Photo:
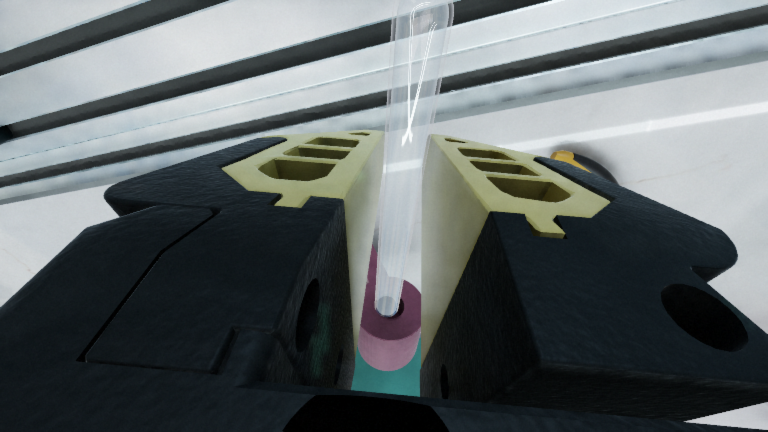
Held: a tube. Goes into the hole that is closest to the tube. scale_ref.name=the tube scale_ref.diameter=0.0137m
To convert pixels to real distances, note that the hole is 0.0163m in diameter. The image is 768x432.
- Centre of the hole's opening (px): [390, 305]
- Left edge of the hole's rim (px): [376, 304]
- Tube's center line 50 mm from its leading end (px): [392, 256]
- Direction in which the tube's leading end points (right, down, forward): [-0.05, 0.67, 0.74]
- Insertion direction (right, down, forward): [-0.03, 0.73, 0.68]
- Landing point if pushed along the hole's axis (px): [386, 307]
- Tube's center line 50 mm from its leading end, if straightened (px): [390, 248]
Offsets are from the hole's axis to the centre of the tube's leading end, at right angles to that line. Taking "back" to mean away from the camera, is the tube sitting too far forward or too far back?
too far forward
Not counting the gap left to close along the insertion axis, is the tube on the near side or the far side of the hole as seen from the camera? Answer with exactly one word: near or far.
near
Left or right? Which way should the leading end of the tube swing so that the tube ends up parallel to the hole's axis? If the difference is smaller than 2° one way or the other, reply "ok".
ok
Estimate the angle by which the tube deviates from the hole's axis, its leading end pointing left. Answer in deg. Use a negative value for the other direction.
1
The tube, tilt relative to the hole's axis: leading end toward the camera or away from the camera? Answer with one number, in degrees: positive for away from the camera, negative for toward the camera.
5
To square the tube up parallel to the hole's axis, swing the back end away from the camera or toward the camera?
Away
